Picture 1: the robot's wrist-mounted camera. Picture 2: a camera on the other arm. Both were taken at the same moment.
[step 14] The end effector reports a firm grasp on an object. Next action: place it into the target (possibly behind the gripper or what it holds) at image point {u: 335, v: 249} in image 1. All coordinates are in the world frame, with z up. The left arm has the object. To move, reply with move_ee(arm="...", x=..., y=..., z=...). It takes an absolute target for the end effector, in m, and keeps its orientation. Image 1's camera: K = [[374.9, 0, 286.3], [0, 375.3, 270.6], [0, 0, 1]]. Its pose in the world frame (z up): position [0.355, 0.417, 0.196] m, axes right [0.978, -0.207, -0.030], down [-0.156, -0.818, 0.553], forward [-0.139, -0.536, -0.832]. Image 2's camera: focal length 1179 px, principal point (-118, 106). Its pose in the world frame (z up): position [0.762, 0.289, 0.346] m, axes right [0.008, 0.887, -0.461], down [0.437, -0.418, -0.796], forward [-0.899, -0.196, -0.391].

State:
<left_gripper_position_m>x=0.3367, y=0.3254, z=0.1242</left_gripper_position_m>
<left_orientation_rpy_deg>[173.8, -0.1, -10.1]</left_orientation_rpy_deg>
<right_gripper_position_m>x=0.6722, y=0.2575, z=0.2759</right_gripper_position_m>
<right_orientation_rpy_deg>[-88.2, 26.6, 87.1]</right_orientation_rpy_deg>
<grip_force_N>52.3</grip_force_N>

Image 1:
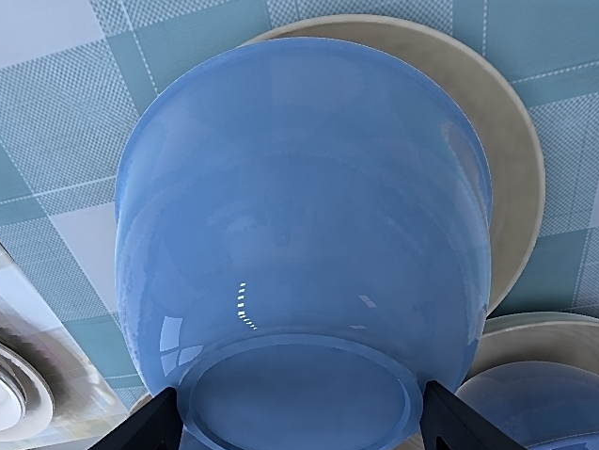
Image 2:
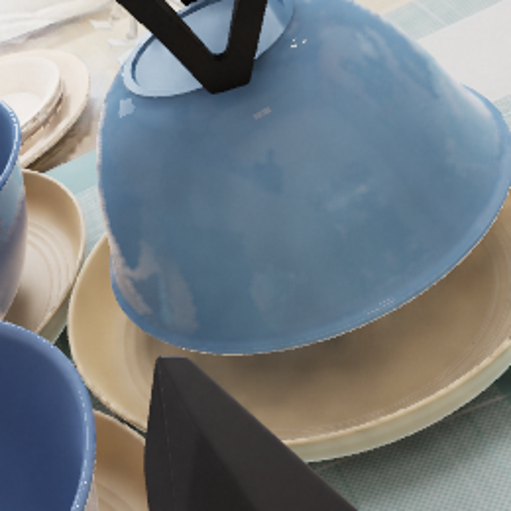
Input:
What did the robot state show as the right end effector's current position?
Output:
x=0.6722, y=0.2575, z=0.2759

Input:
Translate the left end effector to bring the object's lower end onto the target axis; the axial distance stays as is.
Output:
move_ee(arm="left", x=0.3533, y=0.3137, z=0.1242)

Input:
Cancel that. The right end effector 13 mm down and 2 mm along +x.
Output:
move_ee(arm="right", x=0.6742, y=0.2575, z=0.2629)

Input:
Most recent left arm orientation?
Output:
[173.8, -0.1, -10.1]
